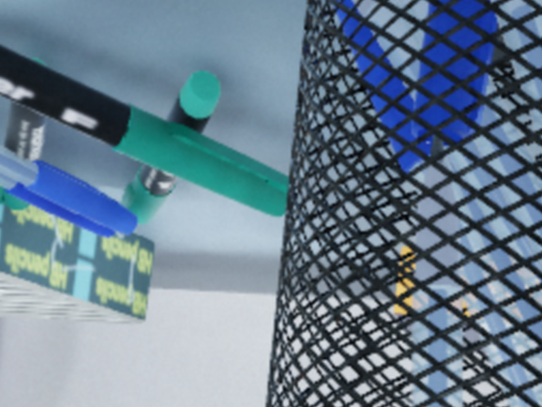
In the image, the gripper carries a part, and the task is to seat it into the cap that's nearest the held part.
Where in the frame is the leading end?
(437, 126)
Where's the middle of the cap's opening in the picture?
(440, 136)
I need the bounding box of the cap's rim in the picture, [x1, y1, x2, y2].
[417, 127, 463, 145]
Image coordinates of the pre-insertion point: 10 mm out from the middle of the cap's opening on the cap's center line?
(431, 199)
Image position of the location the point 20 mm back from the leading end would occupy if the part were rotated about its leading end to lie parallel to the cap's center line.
(419, 259)
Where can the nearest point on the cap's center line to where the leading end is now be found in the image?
(438, 147)
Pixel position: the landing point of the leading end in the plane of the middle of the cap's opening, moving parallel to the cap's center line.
(439, 114)
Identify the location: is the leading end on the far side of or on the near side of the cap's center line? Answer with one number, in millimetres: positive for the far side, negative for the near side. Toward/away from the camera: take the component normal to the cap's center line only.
-9
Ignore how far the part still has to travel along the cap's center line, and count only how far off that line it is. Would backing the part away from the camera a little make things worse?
No
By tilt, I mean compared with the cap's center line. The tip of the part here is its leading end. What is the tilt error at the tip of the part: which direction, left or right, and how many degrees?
Left, 8°
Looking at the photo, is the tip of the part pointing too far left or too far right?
It's pointing too far left.
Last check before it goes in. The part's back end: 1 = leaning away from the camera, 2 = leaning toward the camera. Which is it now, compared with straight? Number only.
2
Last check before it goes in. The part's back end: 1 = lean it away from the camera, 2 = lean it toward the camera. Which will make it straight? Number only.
1
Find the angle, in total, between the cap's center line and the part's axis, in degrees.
8
